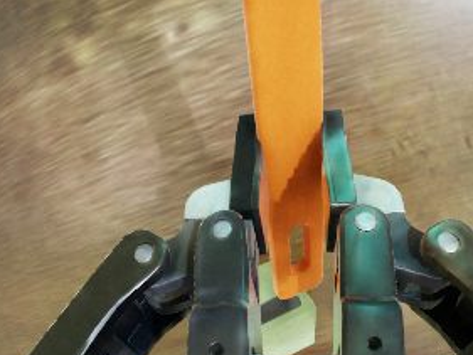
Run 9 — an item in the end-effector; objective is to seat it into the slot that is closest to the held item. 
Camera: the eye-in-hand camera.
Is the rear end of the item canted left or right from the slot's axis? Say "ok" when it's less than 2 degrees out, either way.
ok

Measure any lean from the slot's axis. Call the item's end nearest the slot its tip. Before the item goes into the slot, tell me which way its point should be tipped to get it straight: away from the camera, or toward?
Away

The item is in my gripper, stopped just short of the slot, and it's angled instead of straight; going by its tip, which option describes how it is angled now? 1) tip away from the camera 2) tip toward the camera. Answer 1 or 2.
2
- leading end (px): x=298, y=288
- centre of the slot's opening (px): x=271, y=309
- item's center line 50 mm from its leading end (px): x=294, y=200
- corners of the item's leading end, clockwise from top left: x=275, y=292, x=314, y=275, x=321, y=285, x=281, y=303
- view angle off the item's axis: 35 degrees
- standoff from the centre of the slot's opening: 18.8 mm
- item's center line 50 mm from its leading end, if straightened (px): x=296, y=216
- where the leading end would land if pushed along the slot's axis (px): x=299, y=307
